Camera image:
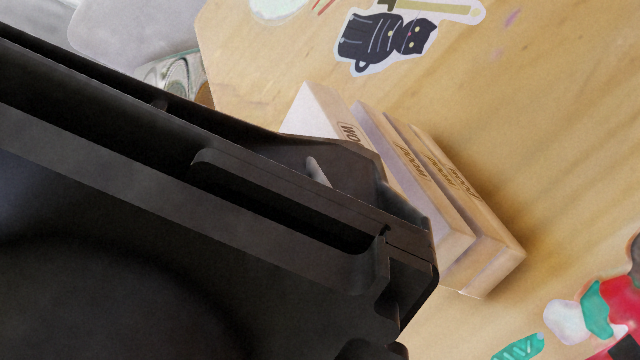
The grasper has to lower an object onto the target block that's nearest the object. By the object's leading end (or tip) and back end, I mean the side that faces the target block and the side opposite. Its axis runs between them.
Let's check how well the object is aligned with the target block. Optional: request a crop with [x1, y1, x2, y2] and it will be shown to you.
[260, 50, 560, 350]
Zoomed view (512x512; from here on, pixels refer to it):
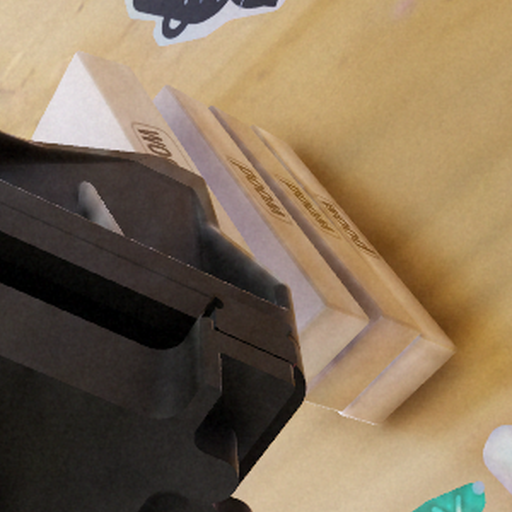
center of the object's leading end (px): (165, 209)
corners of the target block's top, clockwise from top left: (165, 79), (330, 303), (240, 395), (101, 160)
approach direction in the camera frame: [0.72, 0.29, 0.63]
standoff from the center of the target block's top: 10.2 mm
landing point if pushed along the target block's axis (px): (198, 223)

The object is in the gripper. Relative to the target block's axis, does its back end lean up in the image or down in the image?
down

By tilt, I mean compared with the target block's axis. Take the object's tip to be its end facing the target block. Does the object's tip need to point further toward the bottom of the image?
Yes

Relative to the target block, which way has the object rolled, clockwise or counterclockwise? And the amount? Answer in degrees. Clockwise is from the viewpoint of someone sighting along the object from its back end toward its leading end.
0 degrees

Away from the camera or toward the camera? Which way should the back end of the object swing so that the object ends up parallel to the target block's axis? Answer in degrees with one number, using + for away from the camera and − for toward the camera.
-6
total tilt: 11 degrees
